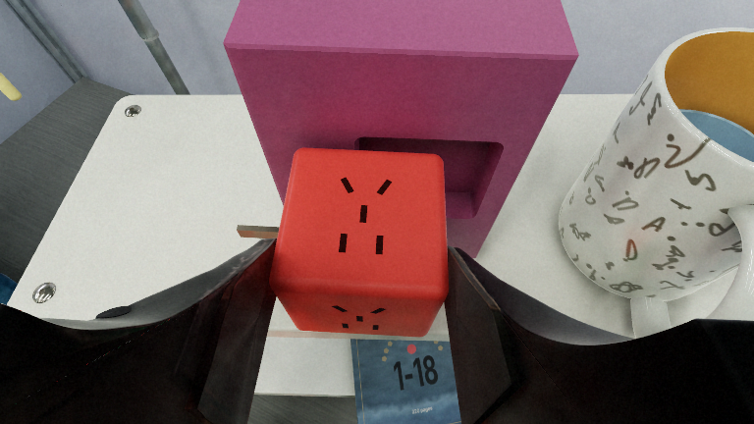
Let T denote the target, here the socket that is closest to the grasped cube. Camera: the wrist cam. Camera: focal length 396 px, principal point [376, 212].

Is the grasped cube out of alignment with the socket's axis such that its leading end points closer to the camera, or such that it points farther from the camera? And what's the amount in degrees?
Closer, 1°
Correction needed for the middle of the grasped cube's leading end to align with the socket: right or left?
Right
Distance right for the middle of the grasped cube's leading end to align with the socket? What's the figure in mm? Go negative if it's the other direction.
24.8
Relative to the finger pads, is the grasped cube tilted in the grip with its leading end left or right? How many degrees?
Right, 2°
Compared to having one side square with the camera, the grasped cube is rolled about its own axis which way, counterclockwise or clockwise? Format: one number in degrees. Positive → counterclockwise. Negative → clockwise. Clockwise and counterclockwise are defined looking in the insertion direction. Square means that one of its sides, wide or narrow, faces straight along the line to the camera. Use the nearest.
2
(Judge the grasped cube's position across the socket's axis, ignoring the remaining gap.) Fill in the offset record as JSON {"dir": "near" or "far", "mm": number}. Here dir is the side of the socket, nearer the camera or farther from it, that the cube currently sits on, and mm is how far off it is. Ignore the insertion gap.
{"dir": "near", "mm": 1.4}
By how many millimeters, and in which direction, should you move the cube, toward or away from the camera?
1.4 mm away from the camera
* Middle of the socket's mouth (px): [422, 183]
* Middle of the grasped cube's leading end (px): [369, 187]
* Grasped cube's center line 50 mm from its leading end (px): [361, 291]
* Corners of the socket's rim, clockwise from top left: [353, 136], [506, 142], [474, 219], [359, 214]
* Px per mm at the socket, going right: 2.1
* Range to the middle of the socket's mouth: 18.8 cm
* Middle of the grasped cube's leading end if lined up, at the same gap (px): [422, 190]
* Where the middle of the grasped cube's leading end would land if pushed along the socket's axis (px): [369, 180]
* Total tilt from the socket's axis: 1°
